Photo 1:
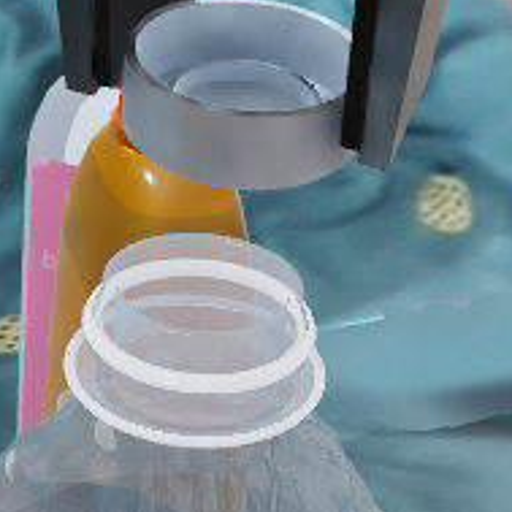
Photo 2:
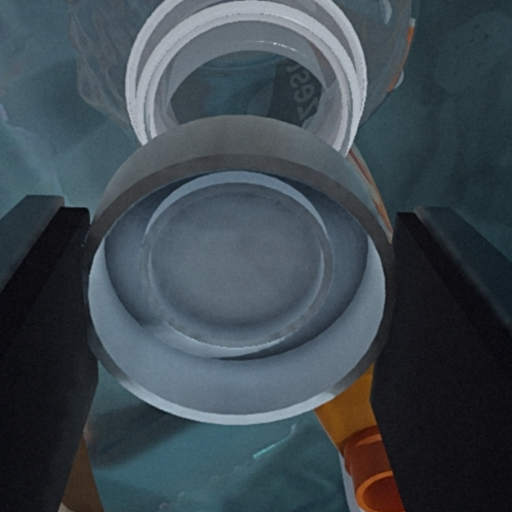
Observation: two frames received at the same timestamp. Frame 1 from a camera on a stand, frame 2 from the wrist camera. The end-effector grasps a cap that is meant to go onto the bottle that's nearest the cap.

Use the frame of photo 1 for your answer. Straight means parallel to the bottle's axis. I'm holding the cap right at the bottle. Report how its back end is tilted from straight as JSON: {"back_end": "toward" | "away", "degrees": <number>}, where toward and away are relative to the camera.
{"back_end": "toward", "degrees": 6}

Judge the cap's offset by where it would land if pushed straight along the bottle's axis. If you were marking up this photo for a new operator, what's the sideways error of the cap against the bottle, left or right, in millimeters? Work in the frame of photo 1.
Right, 3.2 mm

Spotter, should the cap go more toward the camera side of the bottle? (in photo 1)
Yes

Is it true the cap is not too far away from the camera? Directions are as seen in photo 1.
No

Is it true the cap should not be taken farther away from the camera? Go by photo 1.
Yes
